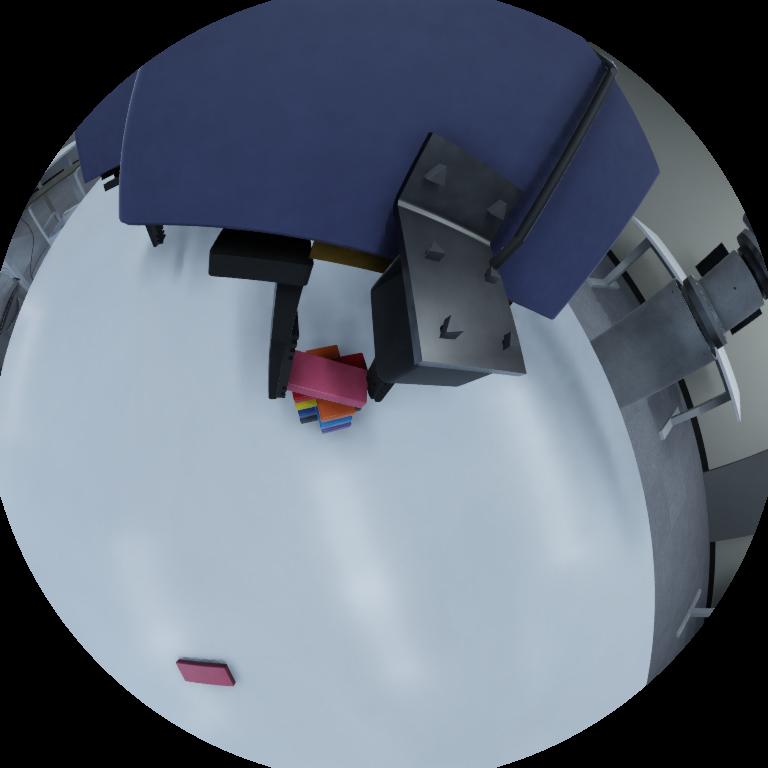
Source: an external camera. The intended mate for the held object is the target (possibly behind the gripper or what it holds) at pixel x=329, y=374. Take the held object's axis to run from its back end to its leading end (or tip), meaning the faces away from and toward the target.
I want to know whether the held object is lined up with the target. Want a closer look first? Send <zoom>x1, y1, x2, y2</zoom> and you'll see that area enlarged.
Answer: <zoom>250, 310, 400, 460</zoom>
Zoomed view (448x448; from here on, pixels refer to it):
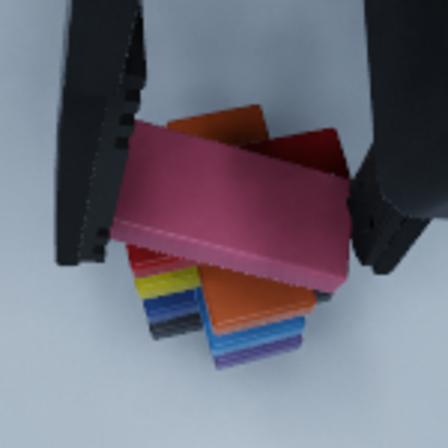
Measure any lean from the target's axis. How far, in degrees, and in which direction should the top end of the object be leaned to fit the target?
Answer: 14° to the left
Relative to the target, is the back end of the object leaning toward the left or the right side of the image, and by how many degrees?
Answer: Toward the right side, 14 degrees
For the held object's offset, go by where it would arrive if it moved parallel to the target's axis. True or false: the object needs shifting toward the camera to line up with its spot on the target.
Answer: False
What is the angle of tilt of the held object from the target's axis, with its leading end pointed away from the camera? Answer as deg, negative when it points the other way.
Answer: -5
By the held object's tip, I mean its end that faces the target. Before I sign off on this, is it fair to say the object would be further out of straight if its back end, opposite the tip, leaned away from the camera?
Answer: Yes
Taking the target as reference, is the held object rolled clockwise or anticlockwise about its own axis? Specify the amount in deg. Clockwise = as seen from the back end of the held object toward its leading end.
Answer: Clockwise, 22 degrees
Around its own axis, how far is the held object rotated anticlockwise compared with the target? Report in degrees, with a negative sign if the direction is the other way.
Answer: -22
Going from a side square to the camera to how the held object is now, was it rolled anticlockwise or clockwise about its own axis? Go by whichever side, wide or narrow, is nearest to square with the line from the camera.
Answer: Anticlockwise
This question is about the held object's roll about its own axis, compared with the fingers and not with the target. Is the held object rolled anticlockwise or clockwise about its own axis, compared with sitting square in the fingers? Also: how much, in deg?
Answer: Clockwise, 13 degrees
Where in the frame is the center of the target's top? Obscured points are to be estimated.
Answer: [237, 193]
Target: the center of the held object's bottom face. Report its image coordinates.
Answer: [219, 214]
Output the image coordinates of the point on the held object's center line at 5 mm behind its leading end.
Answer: [227, 200]
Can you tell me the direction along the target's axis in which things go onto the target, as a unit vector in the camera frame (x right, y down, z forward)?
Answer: [-0.20, 0.38, 0.90]
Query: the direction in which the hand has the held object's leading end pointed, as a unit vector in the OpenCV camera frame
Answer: [-0.43, 0.43, 0.79]
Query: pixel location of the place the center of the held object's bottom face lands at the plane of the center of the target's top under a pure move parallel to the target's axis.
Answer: [219, 231]
